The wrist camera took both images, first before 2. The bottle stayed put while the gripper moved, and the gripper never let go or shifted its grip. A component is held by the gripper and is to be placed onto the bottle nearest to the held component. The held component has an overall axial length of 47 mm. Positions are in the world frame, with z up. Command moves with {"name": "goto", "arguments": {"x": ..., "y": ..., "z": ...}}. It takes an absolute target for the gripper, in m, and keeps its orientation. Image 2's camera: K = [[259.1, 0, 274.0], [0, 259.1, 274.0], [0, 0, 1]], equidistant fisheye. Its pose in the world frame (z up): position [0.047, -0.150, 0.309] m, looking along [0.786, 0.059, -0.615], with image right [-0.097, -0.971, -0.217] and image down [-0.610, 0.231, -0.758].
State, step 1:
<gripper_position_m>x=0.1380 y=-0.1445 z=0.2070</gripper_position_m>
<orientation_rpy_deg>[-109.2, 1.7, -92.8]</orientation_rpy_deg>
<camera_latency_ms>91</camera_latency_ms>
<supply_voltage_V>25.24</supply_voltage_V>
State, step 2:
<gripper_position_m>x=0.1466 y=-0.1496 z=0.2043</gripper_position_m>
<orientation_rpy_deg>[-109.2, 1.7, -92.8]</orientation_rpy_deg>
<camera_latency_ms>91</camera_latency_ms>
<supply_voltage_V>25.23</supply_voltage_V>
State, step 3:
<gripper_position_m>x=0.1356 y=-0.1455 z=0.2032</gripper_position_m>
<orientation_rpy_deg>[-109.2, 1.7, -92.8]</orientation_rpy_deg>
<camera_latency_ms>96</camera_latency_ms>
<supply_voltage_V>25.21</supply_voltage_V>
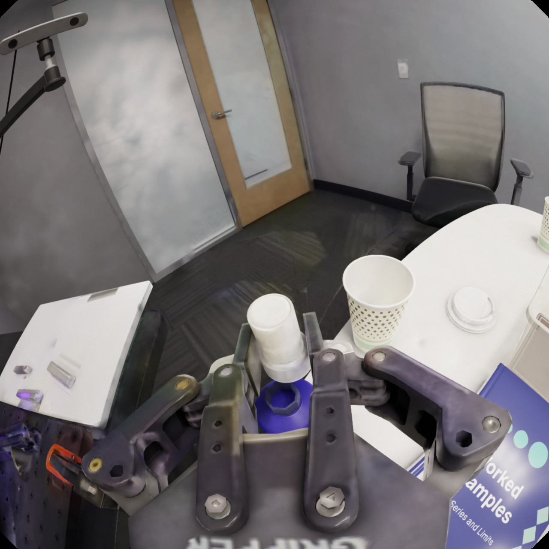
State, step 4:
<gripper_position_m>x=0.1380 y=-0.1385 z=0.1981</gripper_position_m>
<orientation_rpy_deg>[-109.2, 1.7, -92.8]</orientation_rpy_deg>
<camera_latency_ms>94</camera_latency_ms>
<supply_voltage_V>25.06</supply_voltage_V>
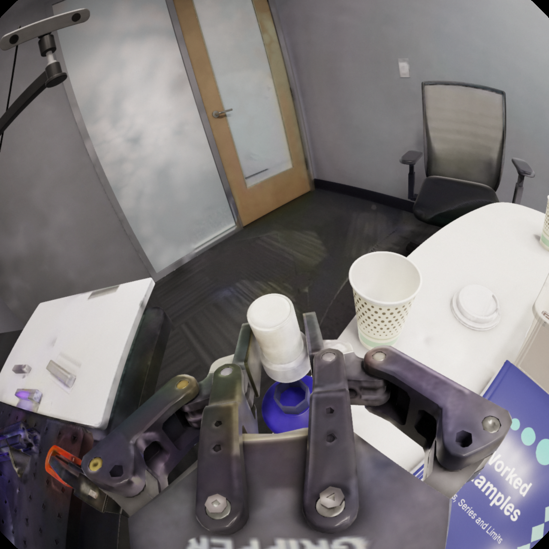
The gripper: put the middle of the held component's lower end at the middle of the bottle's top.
{"name": "goto", "arguments": {"x": 0.1295, "y": -0.1346, "z": 0.1724}}

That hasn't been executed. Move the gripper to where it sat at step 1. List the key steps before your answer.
Now at x=0.1380 y=-0.1385 z=0.1981
Move by x=0.0000 y=-0.0060 z=0.0089
x: 0.1380 + 0.0000 = 0.1380
y: -0.1385 - 0.0060 = -0.1445
z: 0.1981 + 0.0089 = 0.2070
So: {"name": "goto", "arguments": {"x": 0.1380, "y": -0.1445, "z": 0.2070}}

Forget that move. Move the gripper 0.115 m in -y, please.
{"name": "goto", "arguments": {"x": 0.1380, "y": -0.2535, "z": 0.1981}}
